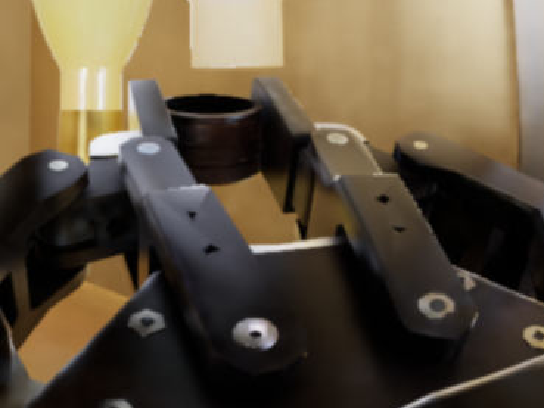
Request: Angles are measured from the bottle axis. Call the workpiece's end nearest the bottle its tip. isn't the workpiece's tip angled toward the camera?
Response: yes
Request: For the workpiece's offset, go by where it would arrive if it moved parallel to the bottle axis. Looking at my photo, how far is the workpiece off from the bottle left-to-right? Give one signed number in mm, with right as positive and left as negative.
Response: -7.9 mm
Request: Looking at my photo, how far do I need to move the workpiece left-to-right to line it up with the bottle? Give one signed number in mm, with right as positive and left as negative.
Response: +7.9 mm
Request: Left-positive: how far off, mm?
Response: 7.9 mm
